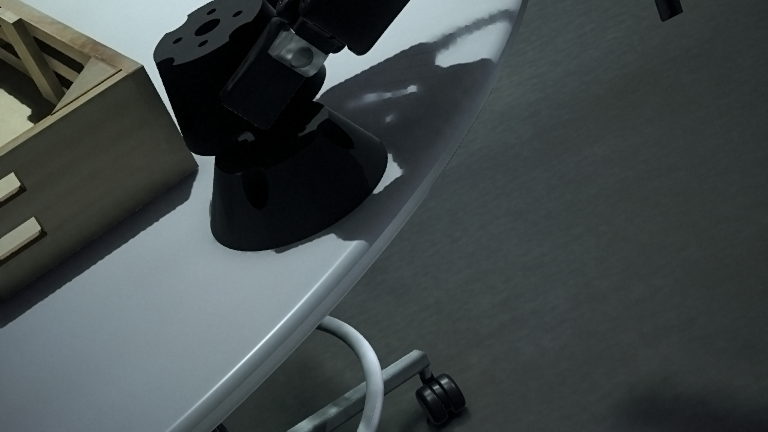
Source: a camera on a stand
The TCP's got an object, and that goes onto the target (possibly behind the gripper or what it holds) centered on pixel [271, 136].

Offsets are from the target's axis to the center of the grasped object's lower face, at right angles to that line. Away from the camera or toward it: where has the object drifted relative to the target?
Away from it
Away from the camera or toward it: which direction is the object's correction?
Toward the camera.
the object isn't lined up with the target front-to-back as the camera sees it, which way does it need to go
forward, toward the camera
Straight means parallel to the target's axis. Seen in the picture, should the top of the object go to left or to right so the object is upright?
right
